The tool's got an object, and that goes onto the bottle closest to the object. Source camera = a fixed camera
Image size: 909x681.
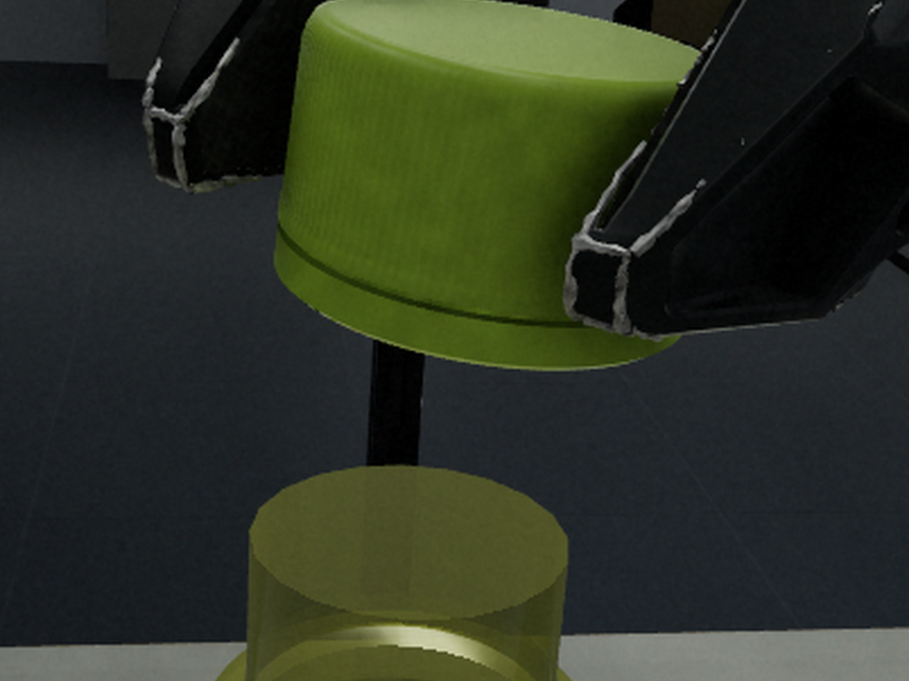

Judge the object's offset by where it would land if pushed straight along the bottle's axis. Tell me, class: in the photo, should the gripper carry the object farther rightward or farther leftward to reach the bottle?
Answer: It should carry it farther leftward.

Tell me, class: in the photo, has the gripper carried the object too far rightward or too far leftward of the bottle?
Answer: It has carried it too far rightward.

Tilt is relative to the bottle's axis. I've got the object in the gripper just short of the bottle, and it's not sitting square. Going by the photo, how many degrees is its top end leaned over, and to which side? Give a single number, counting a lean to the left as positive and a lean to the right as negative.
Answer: -5°
